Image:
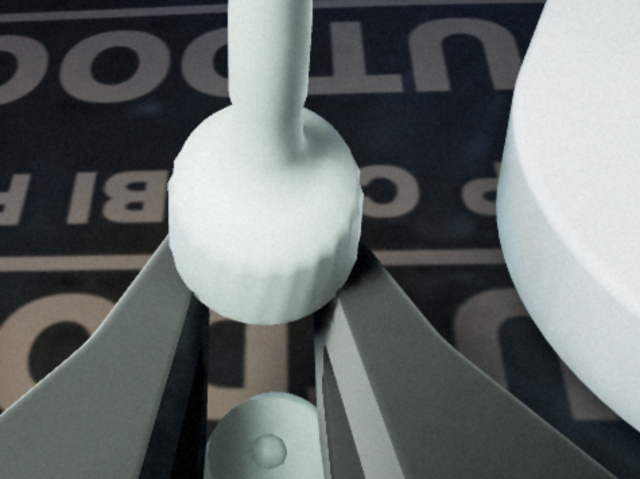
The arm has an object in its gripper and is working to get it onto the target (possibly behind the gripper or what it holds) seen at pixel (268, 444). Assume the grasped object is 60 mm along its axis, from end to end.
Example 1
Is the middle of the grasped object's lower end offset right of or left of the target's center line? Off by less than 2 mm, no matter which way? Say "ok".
ok
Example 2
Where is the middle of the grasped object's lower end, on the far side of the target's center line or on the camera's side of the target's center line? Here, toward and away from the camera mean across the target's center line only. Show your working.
Leading end at [263, 236], target at [268, 444]
Gap along the axis ≈ 26.3 mm
Pushed straight on, it lands at [273, 384]
Its miss has a component of 59.8 px away from the camera
Scale that way ≈ 8.12 px/mm
Offset = 59.8 / 8.12 = 7.4 mm
Answer: far side
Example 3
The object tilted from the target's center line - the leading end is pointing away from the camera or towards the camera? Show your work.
If it were straight, the object would be seen about 40° from end-on
It's seen about 25° from end-on
Its top leans 40 - 25 = 15° towards the camera, so its leading end points away from the camera
Answer: away
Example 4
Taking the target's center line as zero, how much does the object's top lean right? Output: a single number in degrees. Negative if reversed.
+2
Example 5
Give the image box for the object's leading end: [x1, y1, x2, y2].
[169, 153, 358, 327]
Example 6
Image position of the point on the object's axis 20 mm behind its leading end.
[266, 130]
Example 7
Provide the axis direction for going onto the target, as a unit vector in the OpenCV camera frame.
[0.08, 0.74, 0.67]
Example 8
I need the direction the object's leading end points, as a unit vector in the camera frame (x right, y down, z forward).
[0.03, 0.53, 0.85]
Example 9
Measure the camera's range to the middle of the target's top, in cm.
11.3 cm
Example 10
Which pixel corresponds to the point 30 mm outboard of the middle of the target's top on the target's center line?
[254, 273]
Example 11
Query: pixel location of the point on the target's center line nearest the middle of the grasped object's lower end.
[256, 299]
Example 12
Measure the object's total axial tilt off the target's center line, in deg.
16
